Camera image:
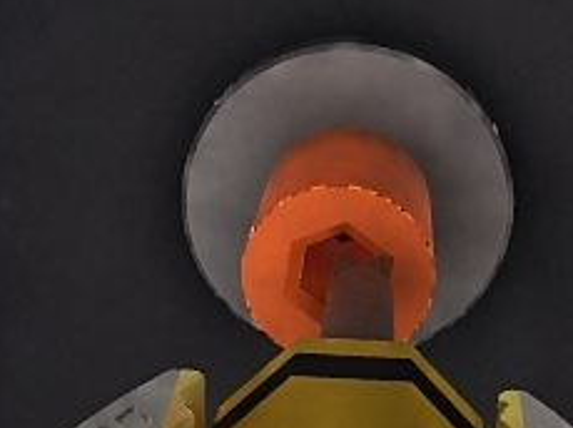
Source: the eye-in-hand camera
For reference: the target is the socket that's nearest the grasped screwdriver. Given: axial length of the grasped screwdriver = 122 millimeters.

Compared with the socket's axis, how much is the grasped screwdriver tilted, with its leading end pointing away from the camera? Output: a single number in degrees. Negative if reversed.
6

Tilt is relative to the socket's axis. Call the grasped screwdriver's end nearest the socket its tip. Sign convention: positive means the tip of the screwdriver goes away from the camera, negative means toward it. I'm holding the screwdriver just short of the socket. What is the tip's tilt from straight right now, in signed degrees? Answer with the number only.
6

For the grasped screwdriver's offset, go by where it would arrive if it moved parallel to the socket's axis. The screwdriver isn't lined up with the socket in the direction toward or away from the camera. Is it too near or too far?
Too near

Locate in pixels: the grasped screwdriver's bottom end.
(361, 277)

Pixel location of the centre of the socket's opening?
(337, 277)

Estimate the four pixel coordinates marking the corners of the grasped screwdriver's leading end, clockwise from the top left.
(336, 250), (389, 253), (386, 304), (334, 301)

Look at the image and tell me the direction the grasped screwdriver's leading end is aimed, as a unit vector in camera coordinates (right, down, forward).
[0.01, -0.17, 0.99]

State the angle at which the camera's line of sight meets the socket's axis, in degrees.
22°

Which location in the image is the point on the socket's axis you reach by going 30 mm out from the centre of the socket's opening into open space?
(326, 368)

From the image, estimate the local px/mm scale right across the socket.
6.9

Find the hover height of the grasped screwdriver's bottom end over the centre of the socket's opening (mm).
2.0 mm

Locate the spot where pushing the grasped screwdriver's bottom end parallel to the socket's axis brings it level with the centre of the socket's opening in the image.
(362, 272)

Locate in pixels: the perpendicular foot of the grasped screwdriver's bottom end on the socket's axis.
(337, 282)

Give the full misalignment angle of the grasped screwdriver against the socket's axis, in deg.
6°
